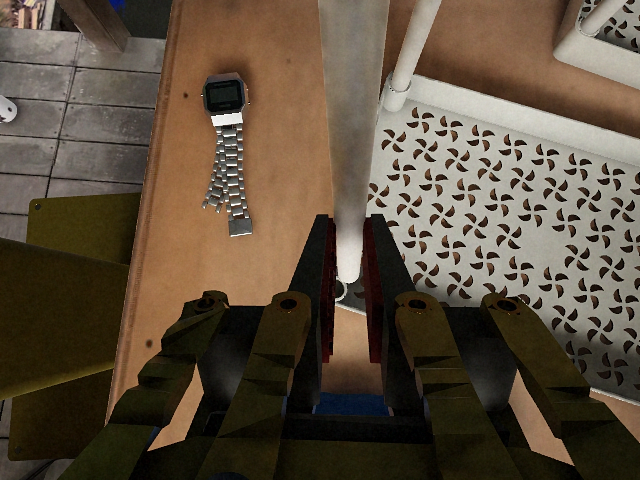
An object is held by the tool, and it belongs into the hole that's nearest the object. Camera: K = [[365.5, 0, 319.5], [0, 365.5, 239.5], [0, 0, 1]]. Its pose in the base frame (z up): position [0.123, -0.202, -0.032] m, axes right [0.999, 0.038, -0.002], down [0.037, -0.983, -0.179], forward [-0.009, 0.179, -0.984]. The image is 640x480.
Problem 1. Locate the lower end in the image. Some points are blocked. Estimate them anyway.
(348, 272)

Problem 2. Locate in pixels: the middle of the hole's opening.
(334, 288)

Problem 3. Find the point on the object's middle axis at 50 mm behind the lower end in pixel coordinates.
(349, 239)

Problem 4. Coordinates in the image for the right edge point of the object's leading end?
(359, 272)

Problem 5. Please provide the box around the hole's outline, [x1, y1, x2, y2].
[324, 278, 344, 298]

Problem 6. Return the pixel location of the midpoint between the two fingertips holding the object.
(349, 243)

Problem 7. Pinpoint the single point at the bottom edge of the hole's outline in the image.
(334, 298)

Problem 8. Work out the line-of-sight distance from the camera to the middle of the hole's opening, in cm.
23.0 cm

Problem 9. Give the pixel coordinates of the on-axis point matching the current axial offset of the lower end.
(335, 286)

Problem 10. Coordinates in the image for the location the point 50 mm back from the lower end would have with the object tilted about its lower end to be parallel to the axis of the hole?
(357, 262)

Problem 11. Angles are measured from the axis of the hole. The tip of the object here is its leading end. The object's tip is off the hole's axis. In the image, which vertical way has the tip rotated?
Down

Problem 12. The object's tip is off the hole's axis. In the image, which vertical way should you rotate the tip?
Up

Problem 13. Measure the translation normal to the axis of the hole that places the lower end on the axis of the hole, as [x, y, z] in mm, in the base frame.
[-7.0, -7.8, 0.0]

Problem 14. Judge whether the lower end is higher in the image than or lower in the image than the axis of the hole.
higher

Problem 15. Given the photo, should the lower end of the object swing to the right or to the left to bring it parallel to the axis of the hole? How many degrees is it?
left, 4°

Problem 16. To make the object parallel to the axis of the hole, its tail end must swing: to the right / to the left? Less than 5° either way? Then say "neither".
neither

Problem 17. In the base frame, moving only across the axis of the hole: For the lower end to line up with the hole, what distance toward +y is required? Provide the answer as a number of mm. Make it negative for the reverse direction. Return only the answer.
-7.8

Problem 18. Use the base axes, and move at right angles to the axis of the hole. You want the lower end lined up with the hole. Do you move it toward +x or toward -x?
-x

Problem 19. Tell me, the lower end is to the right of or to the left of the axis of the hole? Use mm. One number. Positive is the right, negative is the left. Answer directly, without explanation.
7.3

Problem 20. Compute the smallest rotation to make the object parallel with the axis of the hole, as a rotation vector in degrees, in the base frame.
[12, 4, 0]
